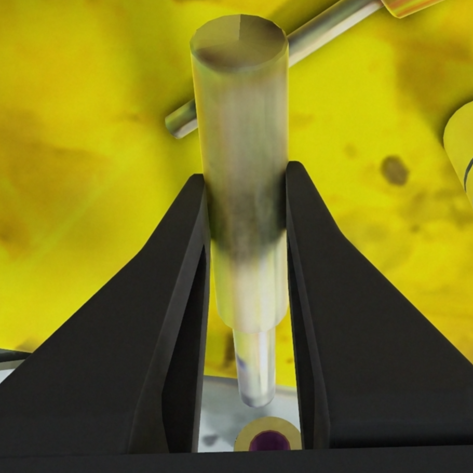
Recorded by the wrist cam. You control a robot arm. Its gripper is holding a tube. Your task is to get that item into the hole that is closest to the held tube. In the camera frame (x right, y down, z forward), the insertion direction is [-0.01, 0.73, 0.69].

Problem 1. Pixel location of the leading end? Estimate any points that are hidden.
(257, 392)

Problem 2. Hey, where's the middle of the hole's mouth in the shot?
(269, 450)

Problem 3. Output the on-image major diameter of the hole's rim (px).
39 px

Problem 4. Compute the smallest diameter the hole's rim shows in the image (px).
37 px

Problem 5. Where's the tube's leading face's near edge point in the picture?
(257, 409)

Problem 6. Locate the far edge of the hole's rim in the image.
(269, 431)

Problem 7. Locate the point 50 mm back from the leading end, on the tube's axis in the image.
(251, 279)

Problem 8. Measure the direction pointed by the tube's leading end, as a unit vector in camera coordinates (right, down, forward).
[0.00, 0.74, 0.67]

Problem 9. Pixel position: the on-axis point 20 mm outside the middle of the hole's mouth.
(269, 416)

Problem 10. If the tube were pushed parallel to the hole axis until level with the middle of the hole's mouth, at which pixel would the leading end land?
(258, 430)

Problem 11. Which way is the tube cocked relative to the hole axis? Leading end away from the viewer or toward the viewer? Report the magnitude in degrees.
toward, 1.3 deg

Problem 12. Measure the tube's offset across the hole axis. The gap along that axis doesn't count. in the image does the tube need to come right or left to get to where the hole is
right

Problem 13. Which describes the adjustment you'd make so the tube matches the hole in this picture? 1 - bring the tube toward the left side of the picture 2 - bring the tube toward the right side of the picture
2

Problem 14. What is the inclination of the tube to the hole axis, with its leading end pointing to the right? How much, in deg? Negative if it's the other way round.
+0.6

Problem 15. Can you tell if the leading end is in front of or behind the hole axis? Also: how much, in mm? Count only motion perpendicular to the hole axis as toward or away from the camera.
behind, 6.0 mm
